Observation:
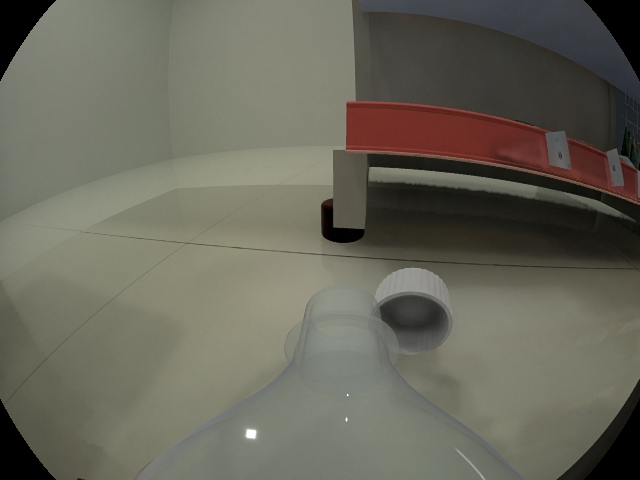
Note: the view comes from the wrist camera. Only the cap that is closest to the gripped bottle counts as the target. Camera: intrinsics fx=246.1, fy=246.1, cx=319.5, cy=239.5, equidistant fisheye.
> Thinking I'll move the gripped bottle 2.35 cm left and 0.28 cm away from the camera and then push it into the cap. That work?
No. That move goes the wrong way. Tilt the gripped bottle's tail end 15° left, pivoting on its leading end. Move the gripped bottle 2.35 cm right and 0.28 cm away from the camera. Then guide it straight in.
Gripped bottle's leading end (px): [342, 315]
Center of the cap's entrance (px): [410, 326]
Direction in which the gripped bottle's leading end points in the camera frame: [0.09, -0.40, 0.91]
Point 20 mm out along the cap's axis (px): [404, 372]
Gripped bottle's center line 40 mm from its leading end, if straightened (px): [292, 420]
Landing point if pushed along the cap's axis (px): [346, 306]
